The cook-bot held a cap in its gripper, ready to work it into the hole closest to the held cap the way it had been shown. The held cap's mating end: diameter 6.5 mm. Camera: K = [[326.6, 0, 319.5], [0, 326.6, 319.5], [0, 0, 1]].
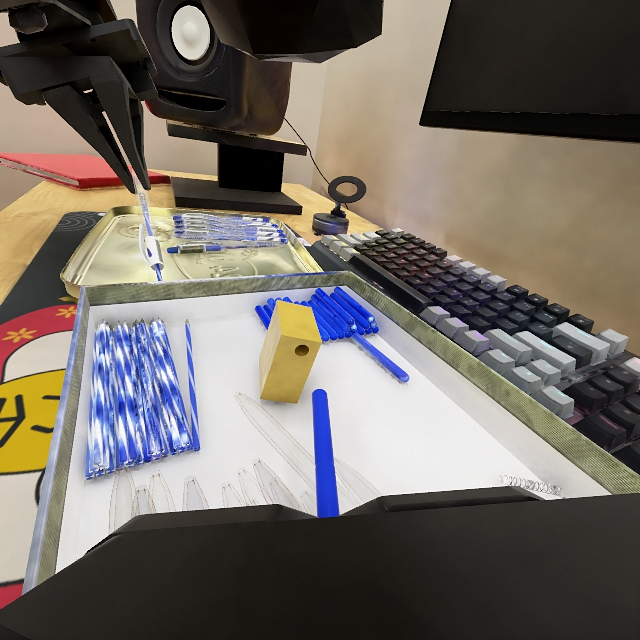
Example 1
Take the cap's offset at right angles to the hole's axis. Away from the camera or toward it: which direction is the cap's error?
Toward the camera.
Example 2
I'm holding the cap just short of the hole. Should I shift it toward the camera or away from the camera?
I should shift it away from the camera.
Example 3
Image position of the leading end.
[319, 394]
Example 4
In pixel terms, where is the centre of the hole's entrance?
[301, 350]
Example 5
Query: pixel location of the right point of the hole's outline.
[309, 348]
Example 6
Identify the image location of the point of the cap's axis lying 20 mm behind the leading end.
[322, 432]
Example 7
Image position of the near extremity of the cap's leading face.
[318, 388]
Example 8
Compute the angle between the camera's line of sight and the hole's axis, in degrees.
37
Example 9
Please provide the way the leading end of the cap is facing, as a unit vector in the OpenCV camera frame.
[-0.05, -0.51, 0.86]
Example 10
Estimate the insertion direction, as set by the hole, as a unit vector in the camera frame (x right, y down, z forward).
[-0.17, -0.51, 0.84]
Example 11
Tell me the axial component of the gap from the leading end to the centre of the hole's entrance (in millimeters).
35
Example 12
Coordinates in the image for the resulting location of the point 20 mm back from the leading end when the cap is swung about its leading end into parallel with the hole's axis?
[328, 432]
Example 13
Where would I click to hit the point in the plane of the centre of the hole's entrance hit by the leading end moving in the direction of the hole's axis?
[307, 346]
